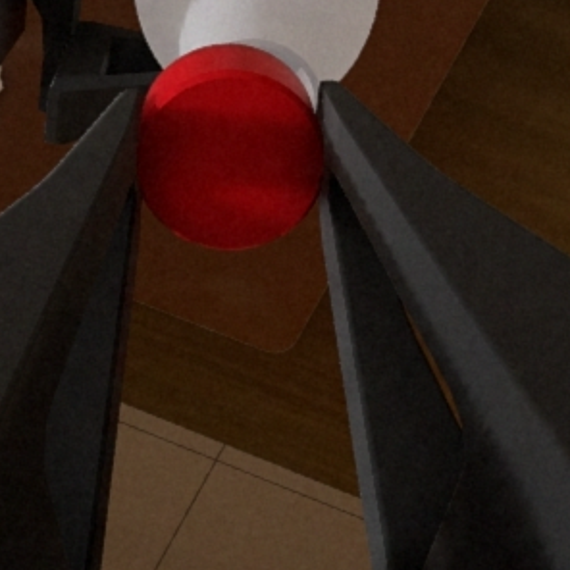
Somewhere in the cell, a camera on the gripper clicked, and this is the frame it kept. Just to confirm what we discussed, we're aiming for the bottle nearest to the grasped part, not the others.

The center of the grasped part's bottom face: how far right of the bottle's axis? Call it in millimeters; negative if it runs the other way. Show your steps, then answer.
Leading end at (227, 126), bottle at (253, 103)
Gap along the axis ≈ 2.2 mm
Pushed straight on, it lands at (228, 121)
Its miss has a component of 23.9 px left
Scale that way ≈ 5.53 px/mm
Offset = 23.9 / 5.53 = 4.3 mm
=> -4.3

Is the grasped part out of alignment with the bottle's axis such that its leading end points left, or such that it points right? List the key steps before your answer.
Leading end at (227, 126)
10 mm back along its center line: (229, 150)
If it were straight, that would be at (225, 154)
The difference has a component of 4.1 px right
At about 6.07 px/mm, that's 4.1 / 6.07 = 0.7 mm
Its rear end leans asin(0.7 / 10) = 4° that way, so its leading end points left
=> Left

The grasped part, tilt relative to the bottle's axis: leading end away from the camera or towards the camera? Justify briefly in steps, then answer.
If it were straight, the grasped part would be seen about 27° from end-on
It's seen about 23° from end-on
Its rear end leans 27 - 23 = 4° towards the camera, so its leading end points away from the camera
=> Away

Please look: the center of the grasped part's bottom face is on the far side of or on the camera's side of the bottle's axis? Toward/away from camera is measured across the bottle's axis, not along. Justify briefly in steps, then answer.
Leading end at (227, 126), bottle at (253, 103)
Gap along the axis ≈ 2.2 mm
Pushed straight on, it lands at (228, 121)
Its miss has a component of 19.5 px away from the camera
Scale that way ≈ 5.04 px/mm
Offset = 19.5 / 5.04 = 3.9 mm
=> Far side
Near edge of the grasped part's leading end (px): (231, 42)
